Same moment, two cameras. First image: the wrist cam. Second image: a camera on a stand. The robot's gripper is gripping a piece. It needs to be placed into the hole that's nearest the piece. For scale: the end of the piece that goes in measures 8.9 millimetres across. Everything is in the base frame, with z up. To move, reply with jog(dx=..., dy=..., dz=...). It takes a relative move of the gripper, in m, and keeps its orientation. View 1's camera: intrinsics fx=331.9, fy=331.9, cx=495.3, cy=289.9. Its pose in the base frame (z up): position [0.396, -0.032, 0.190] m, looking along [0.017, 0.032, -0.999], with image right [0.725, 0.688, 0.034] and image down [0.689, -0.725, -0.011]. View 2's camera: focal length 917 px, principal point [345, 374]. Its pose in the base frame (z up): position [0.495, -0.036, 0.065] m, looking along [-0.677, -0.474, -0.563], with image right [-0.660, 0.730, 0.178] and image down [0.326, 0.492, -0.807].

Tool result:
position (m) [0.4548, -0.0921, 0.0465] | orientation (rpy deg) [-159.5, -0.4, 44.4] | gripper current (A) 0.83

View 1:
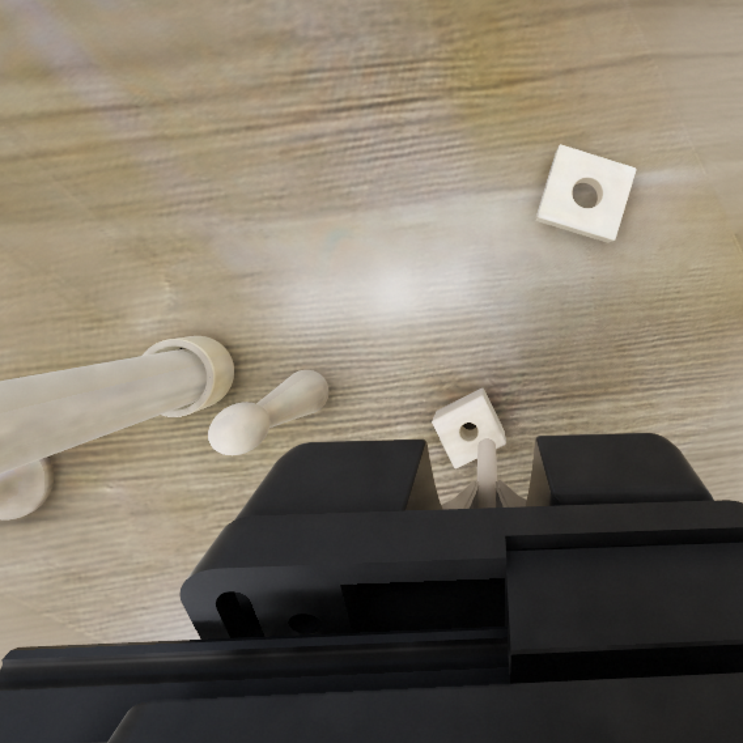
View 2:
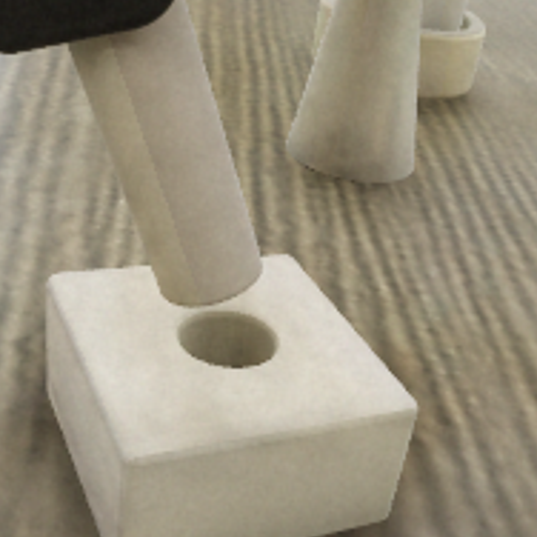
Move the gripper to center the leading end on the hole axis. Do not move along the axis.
jog(dx=-0.0079, dy=-0.0051, dz=0.0000)
